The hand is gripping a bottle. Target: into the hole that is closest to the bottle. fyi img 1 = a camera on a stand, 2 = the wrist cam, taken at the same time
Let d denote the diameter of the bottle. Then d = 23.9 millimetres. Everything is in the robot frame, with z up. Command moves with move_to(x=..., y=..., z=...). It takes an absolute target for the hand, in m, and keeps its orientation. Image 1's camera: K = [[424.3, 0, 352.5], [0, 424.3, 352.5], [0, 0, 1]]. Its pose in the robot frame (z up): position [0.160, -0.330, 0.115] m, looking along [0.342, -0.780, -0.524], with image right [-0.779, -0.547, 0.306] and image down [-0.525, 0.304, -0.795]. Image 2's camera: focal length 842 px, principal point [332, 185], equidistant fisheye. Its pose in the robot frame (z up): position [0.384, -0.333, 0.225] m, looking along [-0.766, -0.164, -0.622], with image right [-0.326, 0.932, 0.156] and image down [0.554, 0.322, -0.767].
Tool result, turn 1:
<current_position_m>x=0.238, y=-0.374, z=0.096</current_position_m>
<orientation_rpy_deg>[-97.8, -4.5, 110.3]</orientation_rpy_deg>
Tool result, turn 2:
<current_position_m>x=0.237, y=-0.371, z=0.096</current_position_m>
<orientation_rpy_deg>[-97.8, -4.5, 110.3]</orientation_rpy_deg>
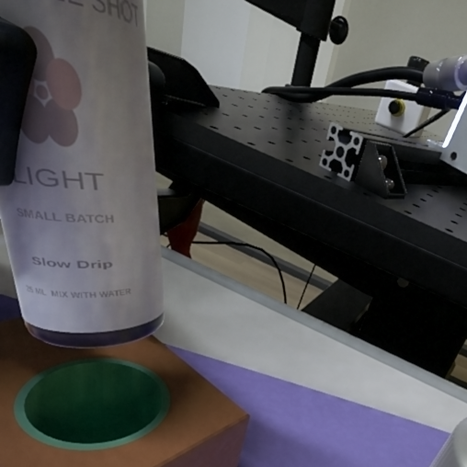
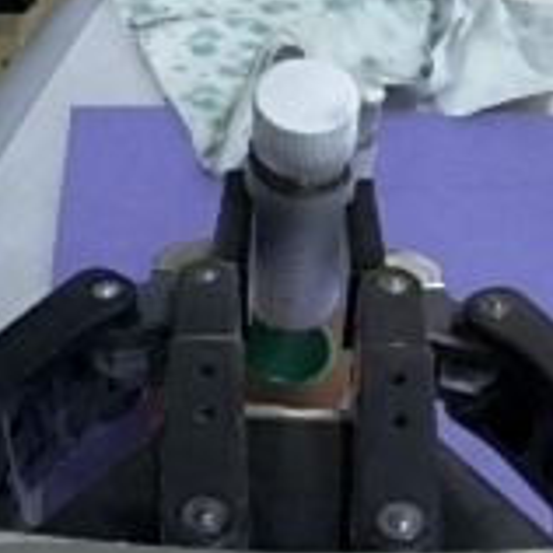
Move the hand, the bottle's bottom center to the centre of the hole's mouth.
move_to(x=0.238, y=-0.371, z=0.076)
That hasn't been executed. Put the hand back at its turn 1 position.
move_to(x=0.238, y=-0.374, z=0.096)
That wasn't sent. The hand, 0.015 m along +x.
move_to(x=0.252, y=-0.371, z=0.096)
